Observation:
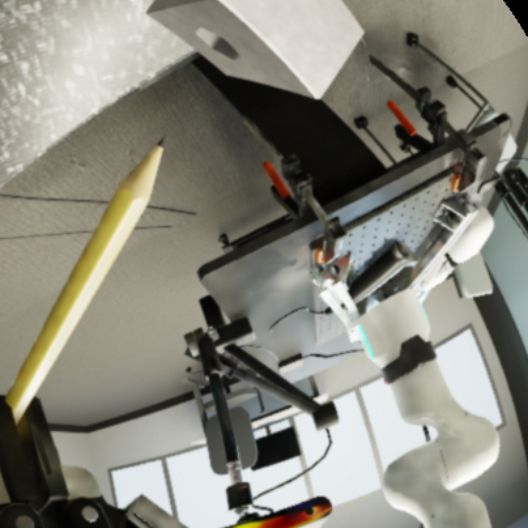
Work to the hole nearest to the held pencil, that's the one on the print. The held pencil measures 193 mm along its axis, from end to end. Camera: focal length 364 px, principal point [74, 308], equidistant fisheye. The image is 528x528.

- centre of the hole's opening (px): [217, 44]
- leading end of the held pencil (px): [166, 135]
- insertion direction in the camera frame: [0.50, -0.70, -0.51]
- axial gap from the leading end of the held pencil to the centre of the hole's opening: 24 mm
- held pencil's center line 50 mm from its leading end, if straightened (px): [55, 299]
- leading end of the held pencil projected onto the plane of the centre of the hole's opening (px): [226, 49]
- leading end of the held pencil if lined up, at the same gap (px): [158, 129]
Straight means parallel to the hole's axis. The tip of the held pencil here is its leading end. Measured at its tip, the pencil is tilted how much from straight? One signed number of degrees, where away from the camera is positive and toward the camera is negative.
+2°
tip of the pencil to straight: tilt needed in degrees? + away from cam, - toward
-2°
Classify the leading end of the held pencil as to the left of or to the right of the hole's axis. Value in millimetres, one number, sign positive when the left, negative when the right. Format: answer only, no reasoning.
-2
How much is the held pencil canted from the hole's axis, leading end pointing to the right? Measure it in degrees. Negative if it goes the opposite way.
-5
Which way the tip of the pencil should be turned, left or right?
It should be turned to the right.
